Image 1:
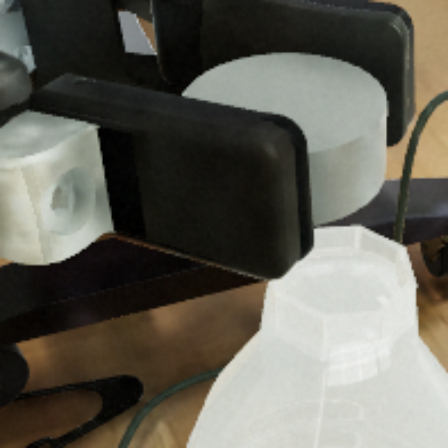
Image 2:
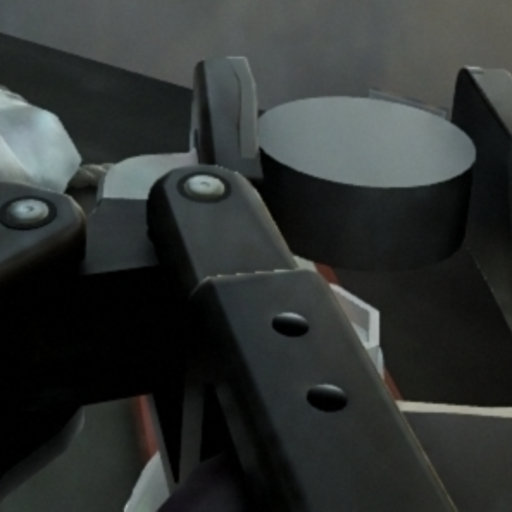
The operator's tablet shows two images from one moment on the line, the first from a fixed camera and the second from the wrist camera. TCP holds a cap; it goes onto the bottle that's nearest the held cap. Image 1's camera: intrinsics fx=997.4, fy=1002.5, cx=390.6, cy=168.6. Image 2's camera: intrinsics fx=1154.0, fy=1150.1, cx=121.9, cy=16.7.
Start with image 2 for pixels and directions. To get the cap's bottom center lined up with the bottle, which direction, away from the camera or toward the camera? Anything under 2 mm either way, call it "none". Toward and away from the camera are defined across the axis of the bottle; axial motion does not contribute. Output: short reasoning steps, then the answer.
Image 2: bottom at [355, 216], bottle at [301, 317]
Image 1: bottom at [287, 169], bottle at [342, 270]
Let g be the gap along the axis, d the offset away from image 2's camera, and s the offset to the right in image 2
s ≈ 6.3 mm
In image 2 it looks 14.4 mm out along the axis: 0.87 g + 0.5 d - 0.01 s = 14.4
In image 1 it looks -9.0 mm across the axis (right is positive): 0.82 d - 0.57 s = -9.0
Solving: g = 20.4 mm, d = -6.6 mm
=> away
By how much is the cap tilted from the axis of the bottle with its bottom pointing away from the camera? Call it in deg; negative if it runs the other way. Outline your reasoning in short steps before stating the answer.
Bottom at [355, 216]
10 mm back along its center line: [361, 151]
If it were straight, that would be at [361, 150]
The difference has a component of 1.2 px toward the camera
At about 2.71 px/mm, that's 1.2 / 2.71 = 0.4 mm
Its back end leans asin(0.4 / 10) = 2° that way, so its bottom points away from the camera
=> 2
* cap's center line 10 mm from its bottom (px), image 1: [285, 111]
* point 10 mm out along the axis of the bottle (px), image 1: [344, 221]
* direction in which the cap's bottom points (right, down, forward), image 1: [-0.03, 0.84, 0.55]
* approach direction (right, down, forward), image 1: [-0.06, 0.82, 0.57]
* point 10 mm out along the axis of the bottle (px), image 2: [306, 257]
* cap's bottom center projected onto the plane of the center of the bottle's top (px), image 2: [342, 346]
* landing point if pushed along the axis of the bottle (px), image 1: [286, 274]
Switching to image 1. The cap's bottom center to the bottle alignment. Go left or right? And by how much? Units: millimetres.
right, 9.0 mm
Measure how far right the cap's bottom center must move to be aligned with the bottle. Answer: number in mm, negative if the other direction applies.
9.0
